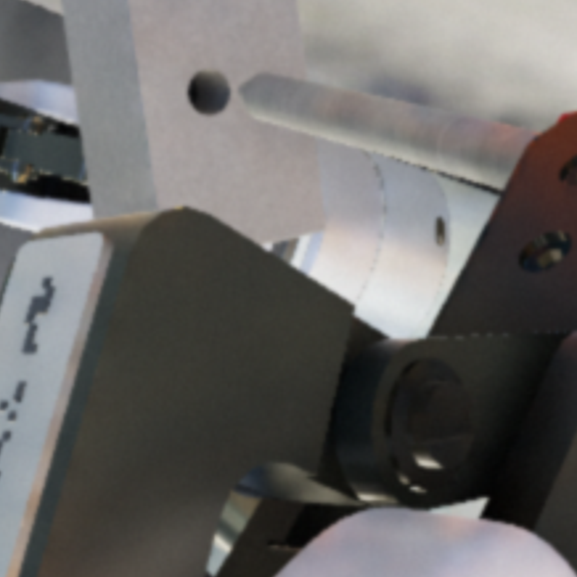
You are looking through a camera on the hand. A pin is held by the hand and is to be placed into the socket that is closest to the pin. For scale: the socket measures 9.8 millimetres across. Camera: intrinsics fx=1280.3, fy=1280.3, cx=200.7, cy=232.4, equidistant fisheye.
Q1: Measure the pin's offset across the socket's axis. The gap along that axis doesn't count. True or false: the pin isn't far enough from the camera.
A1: True

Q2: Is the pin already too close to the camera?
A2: Yes

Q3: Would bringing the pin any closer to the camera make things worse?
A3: Yes

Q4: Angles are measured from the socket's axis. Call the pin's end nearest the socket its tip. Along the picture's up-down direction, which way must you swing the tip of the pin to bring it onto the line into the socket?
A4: Downward

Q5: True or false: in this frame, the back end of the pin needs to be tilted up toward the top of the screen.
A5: True

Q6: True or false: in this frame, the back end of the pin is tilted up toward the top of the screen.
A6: False
